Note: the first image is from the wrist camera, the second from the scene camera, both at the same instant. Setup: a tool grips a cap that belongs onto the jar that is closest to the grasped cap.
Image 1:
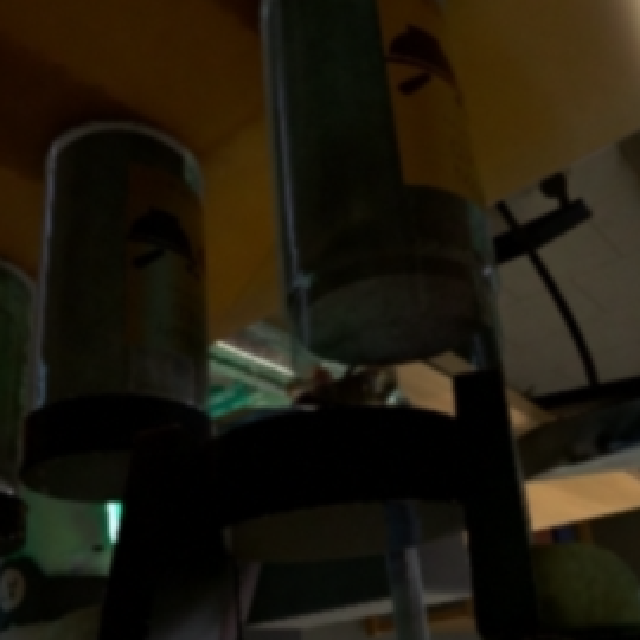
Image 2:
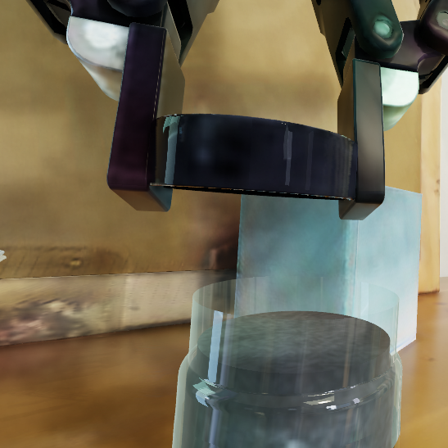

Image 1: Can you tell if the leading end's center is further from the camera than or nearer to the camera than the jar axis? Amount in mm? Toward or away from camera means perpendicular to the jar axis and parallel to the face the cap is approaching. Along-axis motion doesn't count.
12.1 mm nearer

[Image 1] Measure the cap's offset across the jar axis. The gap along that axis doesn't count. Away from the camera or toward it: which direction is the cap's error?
Toward the camera.

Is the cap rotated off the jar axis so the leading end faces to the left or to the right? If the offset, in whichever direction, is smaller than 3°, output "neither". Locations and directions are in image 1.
neither

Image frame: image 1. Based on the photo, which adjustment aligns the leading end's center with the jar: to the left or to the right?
Right

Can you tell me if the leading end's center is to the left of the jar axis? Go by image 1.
Yes

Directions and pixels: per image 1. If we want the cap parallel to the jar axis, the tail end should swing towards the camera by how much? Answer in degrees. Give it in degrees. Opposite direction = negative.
1

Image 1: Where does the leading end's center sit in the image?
[335, 454]

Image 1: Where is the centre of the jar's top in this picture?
[393, 325]

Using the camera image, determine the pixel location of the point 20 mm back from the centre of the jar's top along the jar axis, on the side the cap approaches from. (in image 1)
[406, 424]

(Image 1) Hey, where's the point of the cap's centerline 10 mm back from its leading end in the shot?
[341, 516]

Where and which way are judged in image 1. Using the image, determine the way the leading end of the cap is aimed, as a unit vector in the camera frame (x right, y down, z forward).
[-0.11, -0.93, 0.35]

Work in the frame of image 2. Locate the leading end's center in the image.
[258, 193]

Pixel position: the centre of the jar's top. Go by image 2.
[299, 334]

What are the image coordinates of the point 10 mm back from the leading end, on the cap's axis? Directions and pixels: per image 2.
[261, 150]

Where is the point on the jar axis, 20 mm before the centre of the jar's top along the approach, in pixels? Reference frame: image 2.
[305, 234]

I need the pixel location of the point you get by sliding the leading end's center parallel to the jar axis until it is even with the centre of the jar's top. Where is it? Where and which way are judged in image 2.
[250, 315]

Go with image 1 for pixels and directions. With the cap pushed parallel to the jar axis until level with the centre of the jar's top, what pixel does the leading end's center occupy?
[321, 301]

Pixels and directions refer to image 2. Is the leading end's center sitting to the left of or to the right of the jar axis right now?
Left

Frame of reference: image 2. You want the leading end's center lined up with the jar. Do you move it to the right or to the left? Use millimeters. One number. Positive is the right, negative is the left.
10.3

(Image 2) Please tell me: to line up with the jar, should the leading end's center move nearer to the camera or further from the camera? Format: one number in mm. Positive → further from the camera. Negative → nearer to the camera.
-14.1
